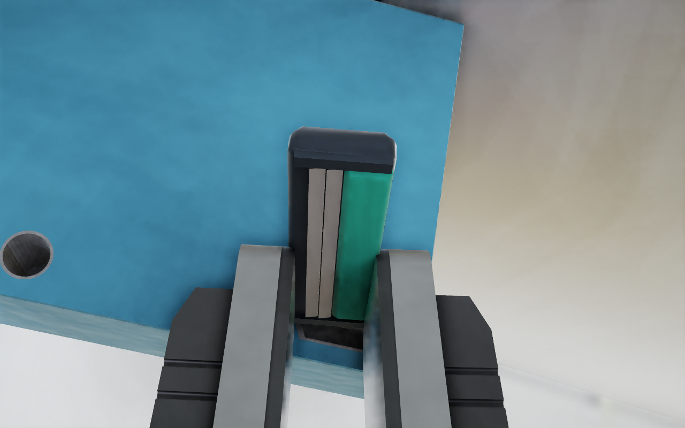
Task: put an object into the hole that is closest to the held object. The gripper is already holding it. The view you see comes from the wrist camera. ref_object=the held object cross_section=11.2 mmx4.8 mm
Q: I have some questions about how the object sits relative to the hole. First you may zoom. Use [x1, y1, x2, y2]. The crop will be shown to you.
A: [200, 130, 460, 390]
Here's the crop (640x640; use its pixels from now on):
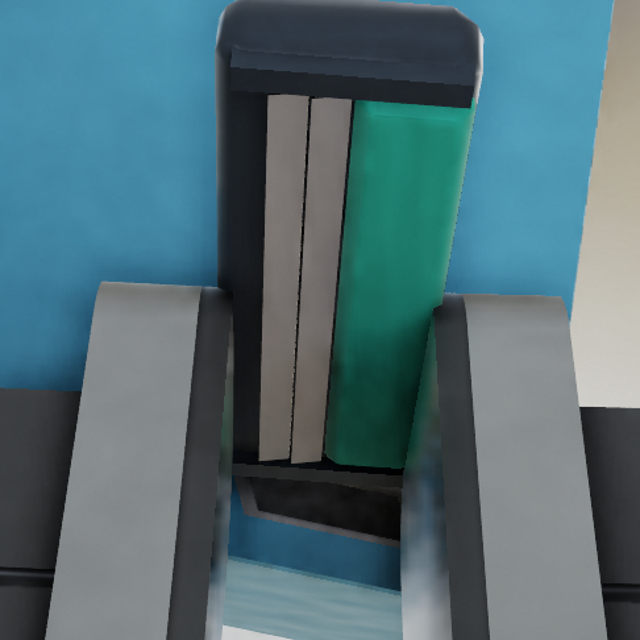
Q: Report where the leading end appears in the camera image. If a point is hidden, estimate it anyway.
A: (317, 447)
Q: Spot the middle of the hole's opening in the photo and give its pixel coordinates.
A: (357, 478)
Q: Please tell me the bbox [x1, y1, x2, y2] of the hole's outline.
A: [249, 412, 462, 550]
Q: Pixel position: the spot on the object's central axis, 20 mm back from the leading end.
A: (332, 265)
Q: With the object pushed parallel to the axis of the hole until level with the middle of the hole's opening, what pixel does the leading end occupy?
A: (303, 466)
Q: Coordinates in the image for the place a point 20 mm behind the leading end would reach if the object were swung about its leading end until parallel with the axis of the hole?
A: (386, 349)
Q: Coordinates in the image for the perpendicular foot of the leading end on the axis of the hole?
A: (373, 459)
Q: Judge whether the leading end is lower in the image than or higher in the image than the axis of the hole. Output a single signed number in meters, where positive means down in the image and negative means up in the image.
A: -0.001
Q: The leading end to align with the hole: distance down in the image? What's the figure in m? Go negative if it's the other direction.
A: 0.001
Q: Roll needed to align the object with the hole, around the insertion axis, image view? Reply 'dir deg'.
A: cw 5
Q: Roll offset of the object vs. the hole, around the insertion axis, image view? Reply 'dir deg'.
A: ccw 5
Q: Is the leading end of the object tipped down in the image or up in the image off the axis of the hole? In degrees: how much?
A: Down, 13°
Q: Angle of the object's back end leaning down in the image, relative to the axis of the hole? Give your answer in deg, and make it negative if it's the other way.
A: -13
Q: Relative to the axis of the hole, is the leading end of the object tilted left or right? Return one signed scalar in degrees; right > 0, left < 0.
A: 7
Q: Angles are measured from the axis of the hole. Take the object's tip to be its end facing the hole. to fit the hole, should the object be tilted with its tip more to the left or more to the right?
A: left
